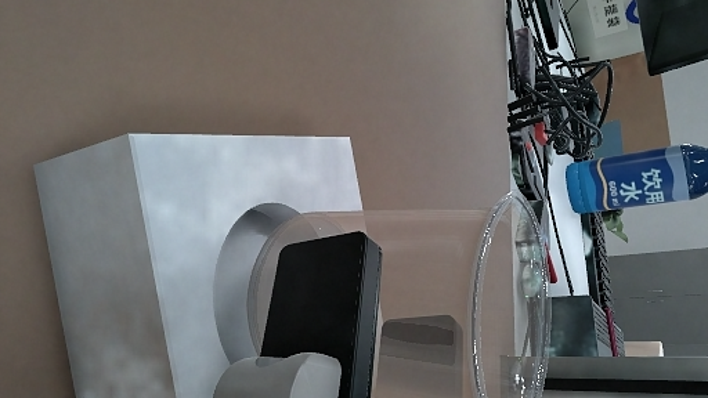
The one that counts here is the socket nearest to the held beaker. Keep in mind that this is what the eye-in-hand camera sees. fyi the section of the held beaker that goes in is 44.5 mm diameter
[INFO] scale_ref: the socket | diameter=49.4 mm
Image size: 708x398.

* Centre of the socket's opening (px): (282, 294)
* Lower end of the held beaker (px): (299, 295)
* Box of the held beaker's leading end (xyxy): [242, 217, 345, 377]
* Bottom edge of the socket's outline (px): (287, 392)
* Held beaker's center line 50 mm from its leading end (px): (480, 312)
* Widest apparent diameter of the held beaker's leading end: 160 px
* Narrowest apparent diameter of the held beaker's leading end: 101 px
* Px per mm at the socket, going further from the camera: 2.4
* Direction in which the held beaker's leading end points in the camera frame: [-0.83, 0.03, 0.56]
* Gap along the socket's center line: 3.2 mm
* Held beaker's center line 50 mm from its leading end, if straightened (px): (483, 282)
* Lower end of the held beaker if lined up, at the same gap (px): (292, 294)
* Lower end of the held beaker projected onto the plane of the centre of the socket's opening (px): (290, 296)
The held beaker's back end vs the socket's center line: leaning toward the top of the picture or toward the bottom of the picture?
Down
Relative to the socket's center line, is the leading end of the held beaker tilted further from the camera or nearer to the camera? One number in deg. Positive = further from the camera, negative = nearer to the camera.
3
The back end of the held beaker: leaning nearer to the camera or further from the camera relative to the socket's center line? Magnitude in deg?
Nearer, 3°
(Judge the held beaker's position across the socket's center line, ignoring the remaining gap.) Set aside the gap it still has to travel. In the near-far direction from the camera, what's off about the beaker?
It's too far from the camera.
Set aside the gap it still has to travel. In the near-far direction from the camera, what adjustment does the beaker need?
Move it nearer the camera.
